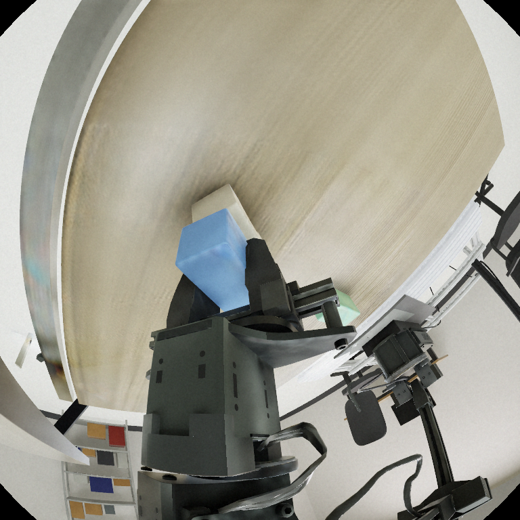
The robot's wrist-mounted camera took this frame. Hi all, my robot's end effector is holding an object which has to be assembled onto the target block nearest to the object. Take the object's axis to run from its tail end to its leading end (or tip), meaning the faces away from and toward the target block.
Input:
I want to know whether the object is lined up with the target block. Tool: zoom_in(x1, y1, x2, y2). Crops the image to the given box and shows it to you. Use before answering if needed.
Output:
zoom_in(90, 130, 310, 350)
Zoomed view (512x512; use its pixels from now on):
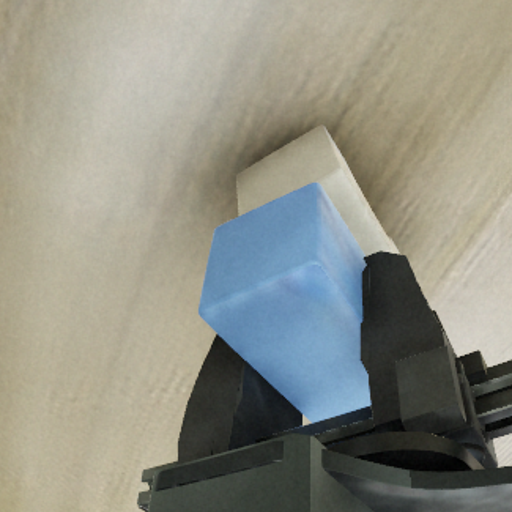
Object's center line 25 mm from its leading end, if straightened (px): (343, 354)
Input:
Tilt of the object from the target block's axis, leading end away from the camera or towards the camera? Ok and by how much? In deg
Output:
Towards, 3.2°
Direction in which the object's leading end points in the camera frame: [-0.11, -0.72, 0.69]
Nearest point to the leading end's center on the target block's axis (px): (350, 291)
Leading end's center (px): (324, 286)
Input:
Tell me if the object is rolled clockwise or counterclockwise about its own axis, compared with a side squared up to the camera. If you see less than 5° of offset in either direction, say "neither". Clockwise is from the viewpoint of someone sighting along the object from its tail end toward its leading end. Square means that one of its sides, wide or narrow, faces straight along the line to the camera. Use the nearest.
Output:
Counterclockwise
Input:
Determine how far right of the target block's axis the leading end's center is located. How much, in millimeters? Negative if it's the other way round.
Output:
-6.3
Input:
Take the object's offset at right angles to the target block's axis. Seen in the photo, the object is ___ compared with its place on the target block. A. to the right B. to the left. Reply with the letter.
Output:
B
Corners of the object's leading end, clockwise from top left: (212, 227), (318, 177), (416, 334), (329, 364)
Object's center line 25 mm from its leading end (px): (326, 362)
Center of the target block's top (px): (347, 280)
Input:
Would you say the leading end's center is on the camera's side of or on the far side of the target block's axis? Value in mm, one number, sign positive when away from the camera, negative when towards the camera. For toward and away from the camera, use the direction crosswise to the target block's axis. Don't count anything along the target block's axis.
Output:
-4.4
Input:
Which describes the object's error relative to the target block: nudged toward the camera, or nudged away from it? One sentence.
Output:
It's nudged toward the camera.
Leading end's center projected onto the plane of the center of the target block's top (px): (321, 275)
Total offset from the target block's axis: 7.7 mm
